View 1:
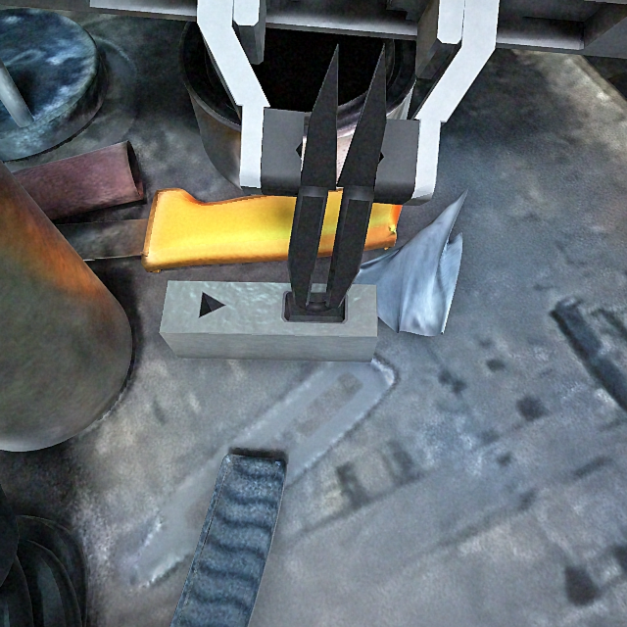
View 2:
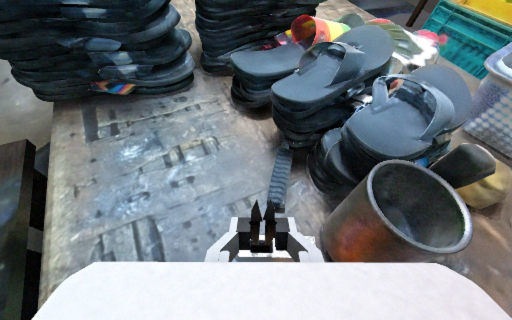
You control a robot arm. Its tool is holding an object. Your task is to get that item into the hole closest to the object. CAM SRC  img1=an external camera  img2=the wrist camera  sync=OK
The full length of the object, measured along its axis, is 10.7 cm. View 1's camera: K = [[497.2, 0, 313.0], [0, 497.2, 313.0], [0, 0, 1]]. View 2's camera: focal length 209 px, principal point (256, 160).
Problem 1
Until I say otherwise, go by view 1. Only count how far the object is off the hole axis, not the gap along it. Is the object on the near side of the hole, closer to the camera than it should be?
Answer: Yes
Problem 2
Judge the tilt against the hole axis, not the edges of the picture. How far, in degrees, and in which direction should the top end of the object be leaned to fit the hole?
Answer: 5° to the left
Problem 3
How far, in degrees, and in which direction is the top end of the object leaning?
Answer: 5° to the right
